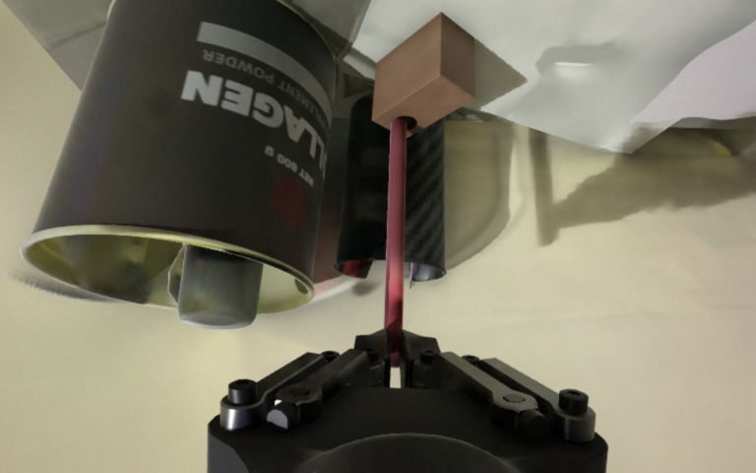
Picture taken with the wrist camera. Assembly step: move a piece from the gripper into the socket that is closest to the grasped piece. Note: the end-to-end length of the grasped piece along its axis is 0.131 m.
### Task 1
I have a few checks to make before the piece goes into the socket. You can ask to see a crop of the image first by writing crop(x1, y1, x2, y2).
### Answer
crop(340, 80, 440, 180)
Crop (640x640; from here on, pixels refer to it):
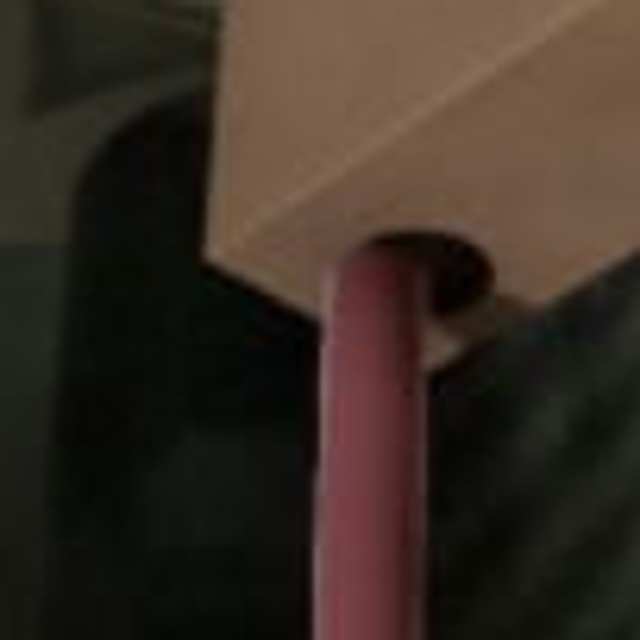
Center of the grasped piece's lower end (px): [377, 269]
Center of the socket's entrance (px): [419, 274]
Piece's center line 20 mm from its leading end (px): [371, 470]
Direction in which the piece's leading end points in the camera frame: [0.04, -0.92, 0.38]
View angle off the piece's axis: 55 deg
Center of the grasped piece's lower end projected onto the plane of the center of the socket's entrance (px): [378, 257]
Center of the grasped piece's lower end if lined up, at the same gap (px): [419, 286]
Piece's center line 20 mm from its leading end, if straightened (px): [366, 471]
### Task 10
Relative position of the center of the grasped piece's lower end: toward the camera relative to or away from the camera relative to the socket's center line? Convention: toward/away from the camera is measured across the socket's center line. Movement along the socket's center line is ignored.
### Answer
Toward
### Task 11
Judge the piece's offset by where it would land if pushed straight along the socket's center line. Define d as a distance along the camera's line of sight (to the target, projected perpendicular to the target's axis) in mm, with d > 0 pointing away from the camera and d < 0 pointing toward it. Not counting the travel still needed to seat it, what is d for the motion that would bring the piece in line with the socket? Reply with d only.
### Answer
2
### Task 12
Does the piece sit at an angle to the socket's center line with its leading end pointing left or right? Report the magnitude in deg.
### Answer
1 deg left
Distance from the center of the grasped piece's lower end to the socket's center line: 4 mm
